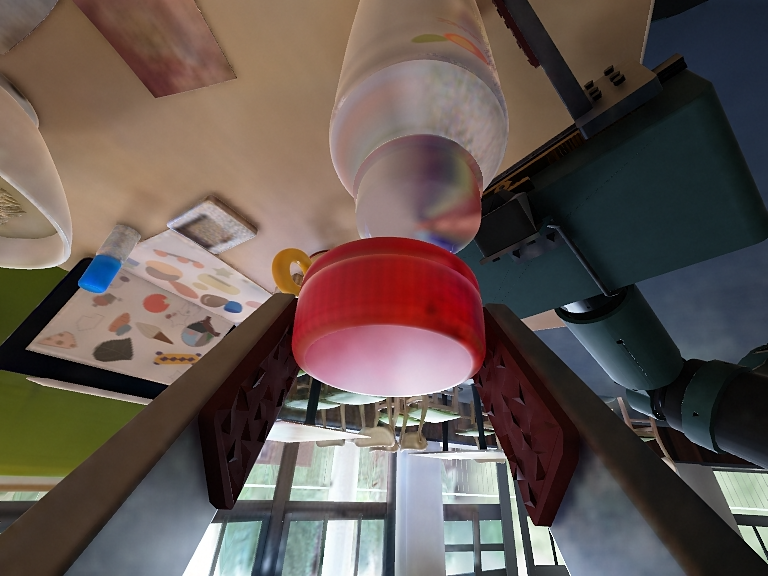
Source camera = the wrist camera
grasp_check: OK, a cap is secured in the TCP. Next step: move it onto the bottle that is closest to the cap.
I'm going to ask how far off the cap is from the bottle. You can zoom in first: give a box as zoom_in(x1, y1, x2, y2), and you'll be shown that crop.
zoom_in(260, 130, 600, 470)
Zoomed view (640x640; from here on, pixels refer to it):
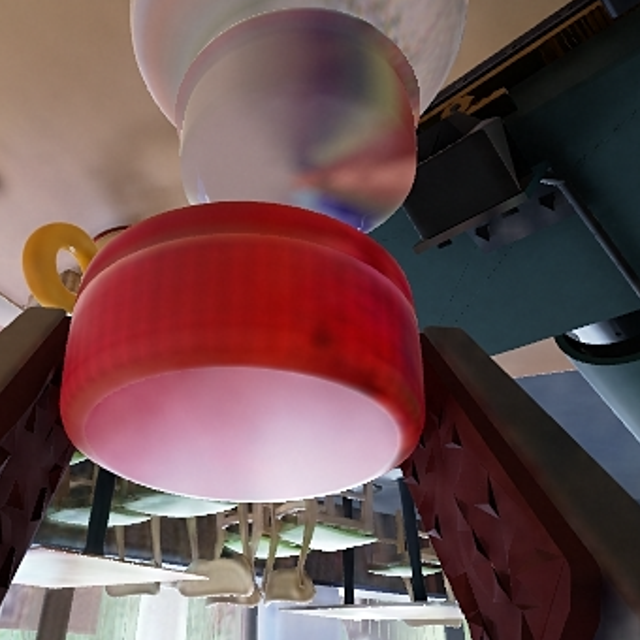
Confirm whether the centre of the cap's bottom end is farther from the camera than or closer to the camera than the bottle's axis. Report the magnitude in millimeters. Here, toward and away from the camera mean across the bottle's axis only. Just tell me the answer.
2 mm closer
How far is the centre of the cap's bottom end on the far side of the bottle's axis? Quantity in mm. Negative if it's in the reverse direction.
-2
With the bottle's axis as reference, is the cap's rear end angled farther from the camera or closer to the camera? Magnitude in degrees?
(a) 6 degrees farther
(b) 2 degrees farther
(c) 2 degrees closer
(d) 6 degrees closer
d
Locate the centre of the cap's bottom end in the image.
(244, 319)
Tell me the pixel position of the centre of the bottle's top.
(295, 181)
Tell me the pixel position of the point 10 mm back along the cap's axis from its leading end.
(241, 389)
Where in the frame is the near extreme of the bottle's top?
(302, 81)
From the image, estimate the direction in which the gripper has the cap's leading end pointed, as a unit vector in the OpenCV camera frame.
[0.04, -0.79, 0.62]
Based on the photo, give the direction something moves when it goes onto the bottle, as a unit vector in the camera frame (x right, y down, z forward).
[0.05, -0.85, 0.53]
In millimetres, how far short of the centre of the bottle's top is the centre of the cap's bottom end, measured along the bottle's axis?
26 mm
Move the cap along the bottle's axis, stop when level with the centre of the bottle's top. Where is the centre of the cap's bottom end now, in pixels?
(250, 171)
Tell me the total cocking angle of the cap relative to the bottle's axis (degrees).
6
